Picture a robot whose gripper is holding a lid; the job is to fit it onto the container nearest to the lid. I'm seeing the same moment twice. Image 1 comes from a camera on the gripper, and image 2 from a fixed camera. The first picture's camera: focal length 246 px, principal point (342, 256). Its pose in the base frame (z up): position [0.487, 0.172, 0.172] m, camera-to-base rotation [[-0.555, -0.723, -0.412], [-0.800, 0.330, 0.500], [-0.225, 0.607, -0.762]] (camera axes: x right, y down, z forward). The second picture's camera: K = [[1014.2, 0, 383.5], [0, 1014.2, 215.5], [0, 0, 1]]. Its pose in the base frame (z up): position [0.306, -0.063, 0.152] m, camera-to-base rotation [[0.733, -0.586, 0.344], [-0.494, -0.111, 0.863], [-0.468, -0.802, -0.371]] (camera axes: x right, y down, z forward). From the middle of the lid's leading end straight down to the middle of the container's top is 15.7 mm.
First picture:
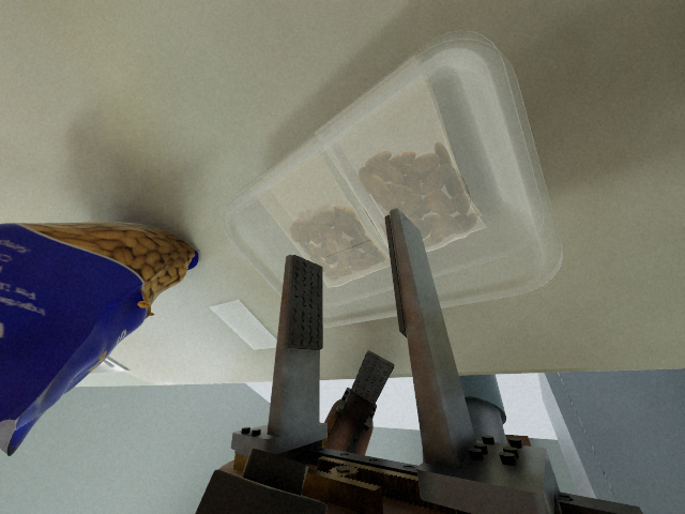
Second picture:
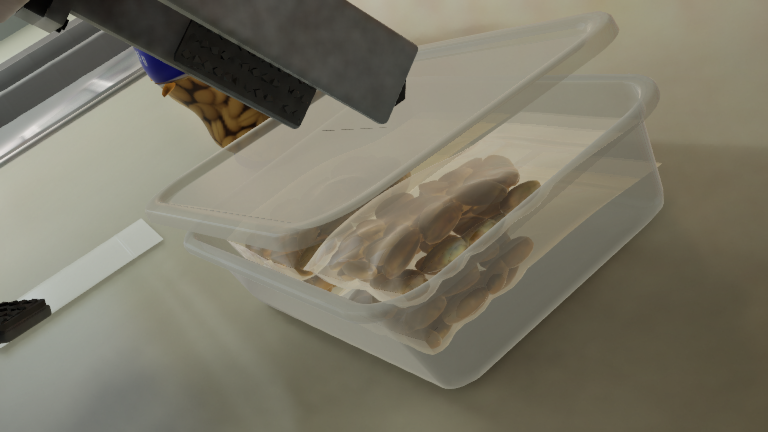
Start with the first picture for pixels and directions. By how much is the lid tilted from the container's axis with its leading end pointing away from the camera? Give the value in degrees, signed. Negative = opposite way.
-1
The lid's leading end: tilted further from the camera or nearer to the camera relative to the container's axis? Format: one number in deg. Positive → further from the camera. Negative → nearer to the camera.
-1
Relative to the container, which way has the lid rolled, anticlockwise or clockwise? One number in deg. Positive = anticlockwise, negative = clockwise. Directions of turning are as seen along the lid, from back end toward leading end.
0
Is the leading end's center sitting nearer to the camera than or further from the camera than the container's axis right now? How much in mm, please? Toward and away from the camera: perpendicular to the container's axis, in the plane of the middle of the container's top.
4.8 mm further
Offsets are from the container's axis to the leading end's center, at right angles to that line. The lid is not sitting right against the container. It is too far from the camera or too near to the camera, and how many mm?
Too far from the camera, by 4.8 mm.
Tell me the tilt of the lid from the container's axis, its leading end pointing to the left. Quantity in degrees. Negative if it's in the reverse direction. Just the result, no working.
-5
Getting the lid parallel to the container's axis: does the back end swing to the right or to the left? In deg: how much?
5° right
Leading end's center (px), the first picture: (360, 242)
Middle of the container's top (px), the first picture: (366, 222)
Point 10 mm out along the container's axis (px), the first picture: (364, 230)
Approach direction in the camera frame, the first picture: [0.23, -0.61, 0.76]
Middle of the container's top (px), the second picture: (386, 168)
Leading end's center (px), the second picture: (351, 133)
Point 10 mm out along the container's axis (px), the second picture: (372, 143)
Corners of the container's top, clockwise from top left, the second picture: (165, 239), (388, 75), (690, 69), (383, 331)
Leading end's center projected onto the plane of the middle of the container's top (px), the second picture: (374, 172)
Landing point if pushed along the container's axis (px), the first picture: (364, 228)
